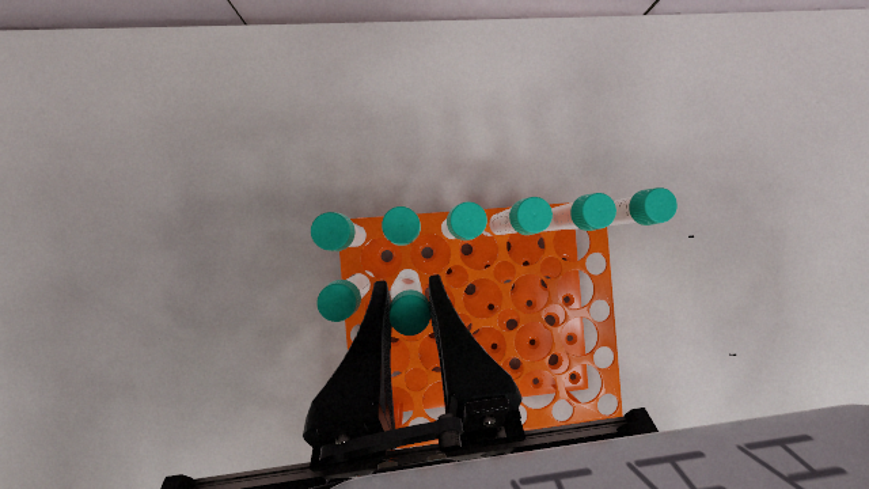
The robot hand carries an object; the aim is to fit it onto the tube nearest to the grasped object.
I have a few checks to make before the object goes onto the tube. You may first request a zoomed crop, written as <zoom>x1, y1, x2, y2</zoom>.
<zoom>340, 210, 480, 350</zoom>
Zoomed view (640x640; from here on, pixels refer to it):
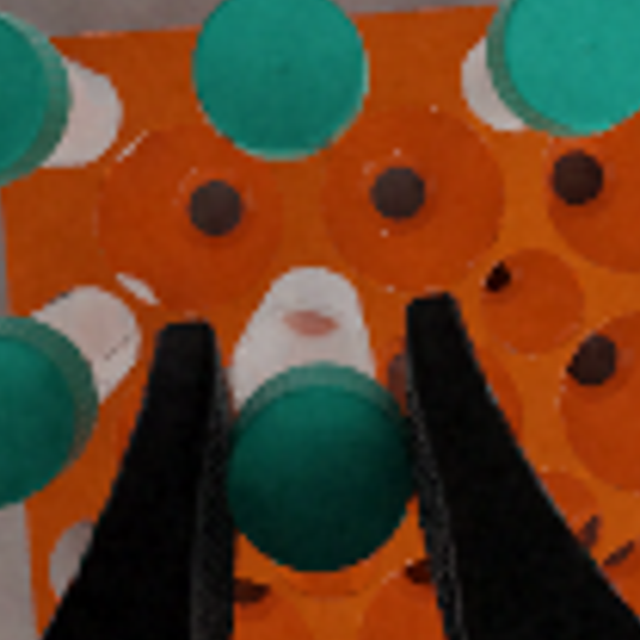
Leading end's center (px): [321, 456]
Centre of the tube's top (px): [302, 373]
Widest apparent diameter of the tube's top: 145 px
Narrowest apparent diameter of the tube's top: 141 px
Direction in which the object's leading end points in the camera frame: [-0.07, 0.00, 1.00]
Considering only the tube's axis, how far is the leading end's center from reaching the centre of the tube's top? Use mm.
Can't tell exactly from nearly end-on: about 0 to 15 mm. A look from the side would help.
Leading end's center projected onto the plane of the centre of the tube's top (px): [321, 451]
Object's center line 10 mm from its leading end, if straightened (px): [320, 476]
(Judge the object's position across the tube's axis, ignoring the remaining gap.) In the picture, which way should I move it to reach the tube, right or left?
left
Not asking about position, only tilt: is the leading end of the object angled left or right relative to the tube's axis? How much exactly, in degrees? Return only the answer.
0°
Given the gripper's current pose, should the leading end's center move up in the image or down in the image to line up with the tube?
Up
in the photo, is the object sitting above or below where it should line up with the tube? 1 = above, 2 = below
2
